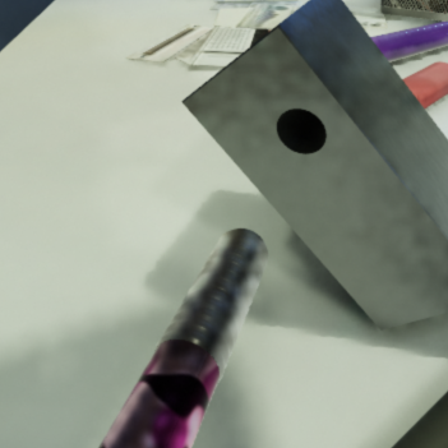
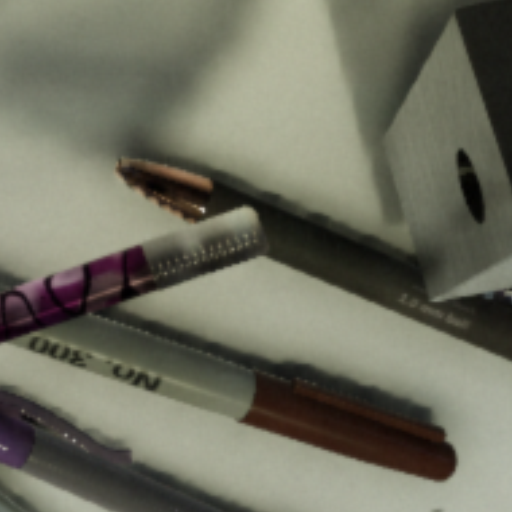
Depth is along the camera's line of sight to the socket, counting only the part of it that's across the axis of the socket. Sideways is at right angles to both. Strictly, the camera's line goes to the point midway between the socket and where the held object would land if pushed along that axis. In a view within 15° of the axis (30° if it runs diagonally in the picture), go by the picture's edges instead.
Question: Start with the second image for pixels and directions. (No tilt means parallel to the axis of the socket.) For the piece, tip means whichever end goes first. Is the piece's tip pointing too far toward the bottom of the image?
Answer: No
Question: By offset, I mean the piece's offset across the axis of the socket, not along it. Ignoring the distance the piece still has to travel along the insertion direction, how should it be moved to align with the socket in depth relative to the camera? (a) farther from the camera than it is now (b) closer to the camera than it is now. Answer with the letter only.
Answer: b
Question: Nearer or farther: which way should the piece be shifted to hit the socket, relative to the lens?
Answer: Nearer
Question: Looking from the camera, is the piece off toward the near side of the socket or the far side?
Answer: Far side
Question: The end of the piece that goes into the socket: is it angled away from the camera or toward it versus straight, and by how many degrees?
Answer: Away from the camera, 2°
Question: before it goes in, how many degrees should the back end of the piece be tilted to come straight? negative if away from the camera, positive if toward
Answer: -2°
